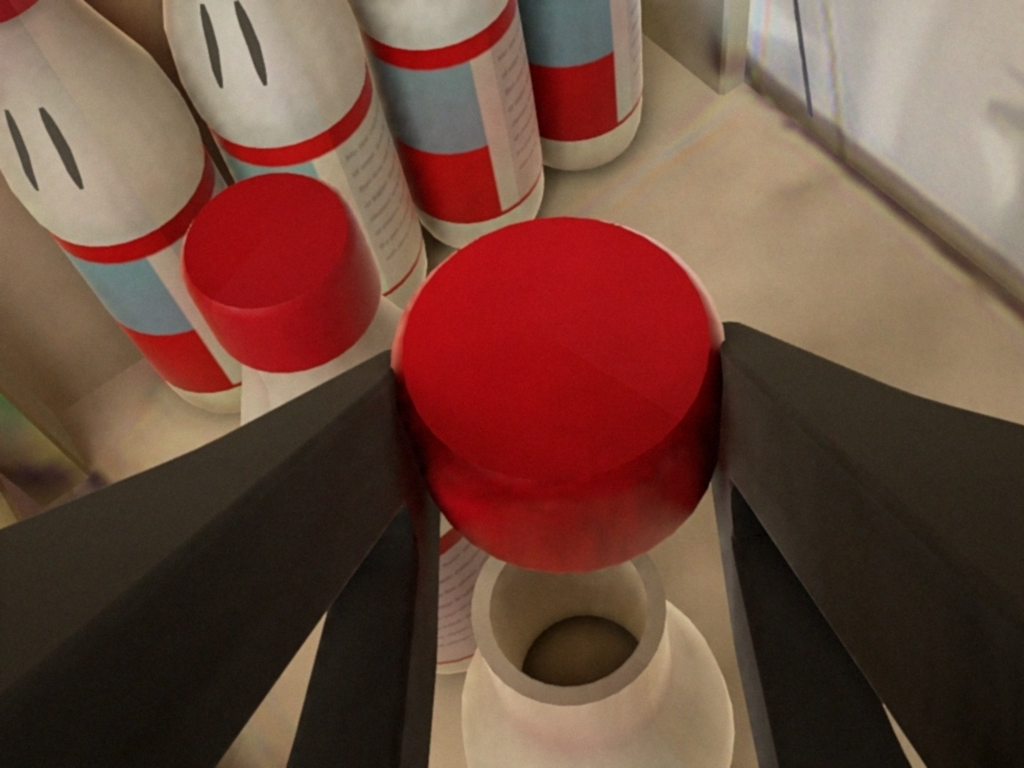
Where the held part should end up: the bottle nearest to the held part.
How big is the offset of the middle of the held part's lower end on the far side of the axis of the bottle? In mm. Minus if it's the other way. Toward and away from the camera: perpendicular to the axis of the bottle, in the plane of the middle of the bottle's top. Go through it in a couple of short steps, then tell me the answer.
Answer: Leading end at [567, 430], bottle at [567, 607]
Gap along the axis ≈ 35.0 mm
Pushed straight on, it lands at [592, 573]
Its miss has a component of 28.3 px away from the camera
Scale that way ≈ 8.83 px/mm
Offset = 28.3 / 8.83 = 3.2 mm
Answer: +3.2

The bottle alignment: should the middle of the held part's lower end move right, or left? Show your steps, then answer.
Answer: Leading end at [567, 430], bottle at [567, 607]
Gap along the axis ≈ 35.0 mm
Pushed straight on, it lands at [592, 573]
Its miss has a component of 31.0 px right
Scale that way ≈ 9.18 px/mm
Offset = 31.0 / 9.18 = 3.4 mm
Answer: Left
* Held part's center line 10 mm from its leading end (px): [558, 370]
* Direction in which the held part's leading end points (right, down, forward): [0.11, 0.49, 0.87]
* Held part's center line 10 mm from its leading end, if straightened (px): [557, 370]
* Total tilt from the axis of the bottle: 1 deg
